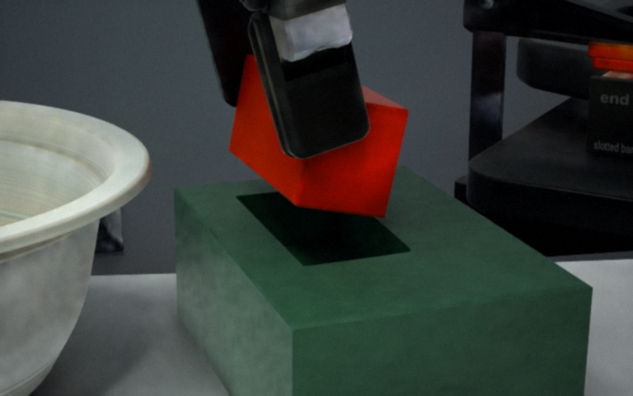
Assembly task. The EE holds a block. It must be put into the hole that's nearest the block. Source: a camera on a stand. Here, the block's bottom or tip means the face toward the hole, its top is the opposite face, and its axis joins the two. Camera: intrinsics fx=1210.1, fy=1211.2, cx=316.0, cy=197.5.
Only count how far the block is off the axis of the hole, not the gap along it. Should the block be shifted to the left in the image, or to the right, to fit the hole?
It should be shifted to the right.
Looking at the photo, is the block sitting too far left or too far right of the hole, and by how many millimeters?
Too far left, 5 mm
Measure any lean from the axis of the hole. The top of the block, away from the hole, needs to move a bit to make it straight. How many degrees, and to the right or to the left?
12° to the left
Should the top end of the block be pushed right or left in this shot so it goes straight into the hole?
Left.
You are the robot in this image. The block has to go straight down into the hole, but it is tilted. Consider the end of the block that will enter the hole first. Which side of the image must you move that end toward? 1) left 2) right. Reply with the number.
2
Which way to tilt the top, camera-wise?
Toward the camera.
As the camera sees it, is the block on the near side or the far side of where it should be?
the far side
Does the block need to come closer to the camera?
Yes.
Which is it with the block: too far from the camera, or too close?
Too far from the camera, 4 mm.
